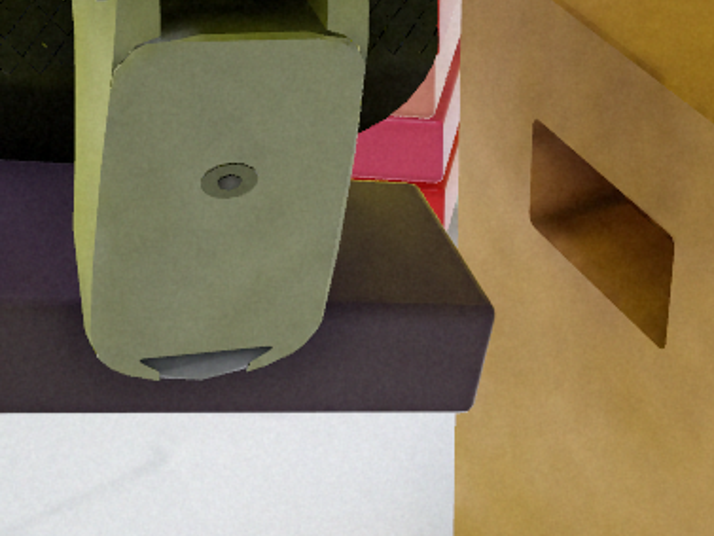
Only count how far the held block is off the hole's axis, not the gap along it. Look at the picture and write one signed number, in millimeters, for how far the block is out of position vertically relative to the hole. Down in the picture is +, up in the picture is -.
+3 mm
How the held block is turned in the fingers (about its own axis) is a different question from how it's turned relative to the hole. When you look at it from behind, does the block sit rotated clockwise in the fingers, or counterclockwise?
counterclockwise
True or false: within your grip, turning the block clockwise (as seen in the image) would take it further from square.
False
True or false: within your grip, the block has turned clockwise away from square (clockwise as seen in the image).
False
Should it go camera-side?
Yes.
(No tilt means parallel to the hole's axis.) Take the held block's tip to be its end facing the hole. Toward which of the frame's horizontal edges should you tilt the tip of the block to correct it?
Toward the top edge
